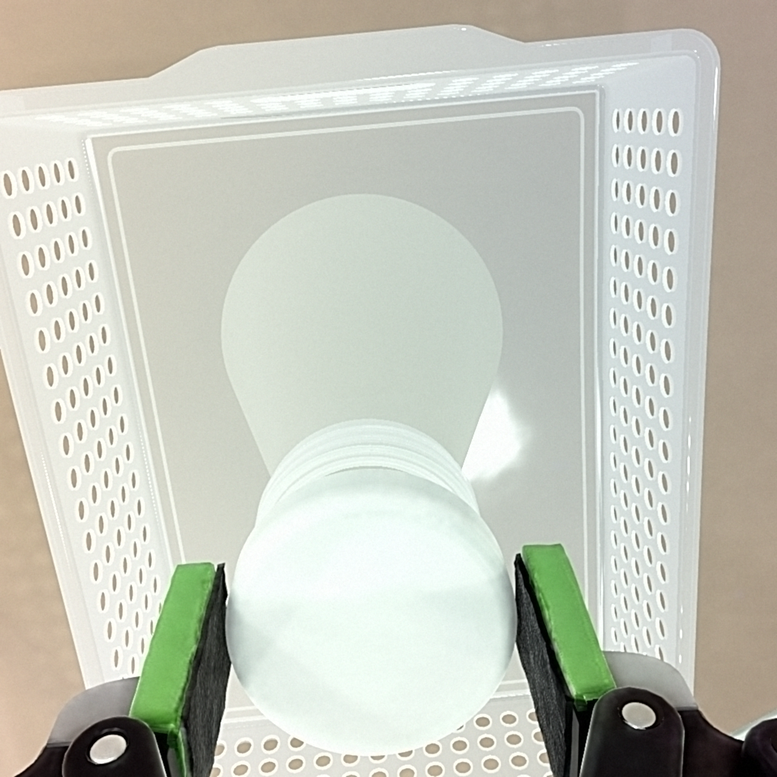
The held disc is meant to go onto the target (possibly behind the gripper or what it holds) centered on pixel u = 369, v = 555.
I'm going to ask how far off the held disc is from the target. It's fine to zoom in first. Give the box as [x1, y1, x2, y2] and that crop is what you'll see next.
[80, 337, 520, 777]
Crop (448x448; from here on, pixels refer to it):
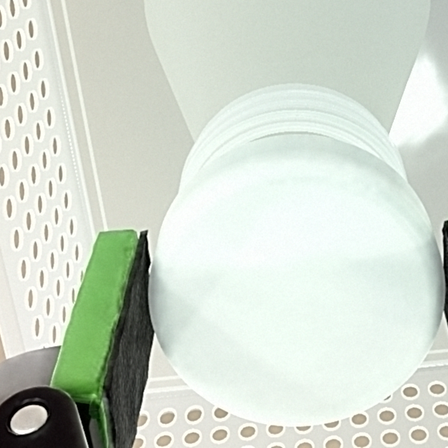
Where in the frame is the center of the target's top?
(295, 222)
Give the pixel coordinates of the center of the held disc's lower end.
(296, 263)
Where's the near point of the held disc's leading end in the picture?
(292, 132)
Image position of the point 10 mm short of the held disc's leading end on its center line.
(297, 291)
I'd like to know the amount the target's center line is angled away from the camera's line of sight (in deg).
30 degrees
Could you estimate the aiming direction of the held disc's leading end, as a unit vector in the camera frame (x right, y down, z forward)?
[-0.04, -0.26, 0.96]
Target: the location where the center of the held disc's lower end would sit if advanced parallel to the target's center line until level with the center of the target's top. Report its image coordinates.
(296, 252)
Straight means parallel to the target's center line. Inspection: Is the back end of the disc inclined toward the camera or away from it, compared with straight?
The back end is inclined 4° toward the camera.
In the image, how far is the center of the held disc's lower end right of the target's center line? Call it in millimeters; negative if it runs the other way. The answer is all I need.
0.1
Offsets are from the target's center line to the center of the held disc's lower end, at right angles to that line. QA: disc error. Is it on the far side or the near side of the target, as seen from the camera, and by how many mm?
Far side, 6.7 mm
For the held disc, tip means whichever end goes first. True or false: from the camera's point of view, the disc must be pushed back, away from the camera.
False
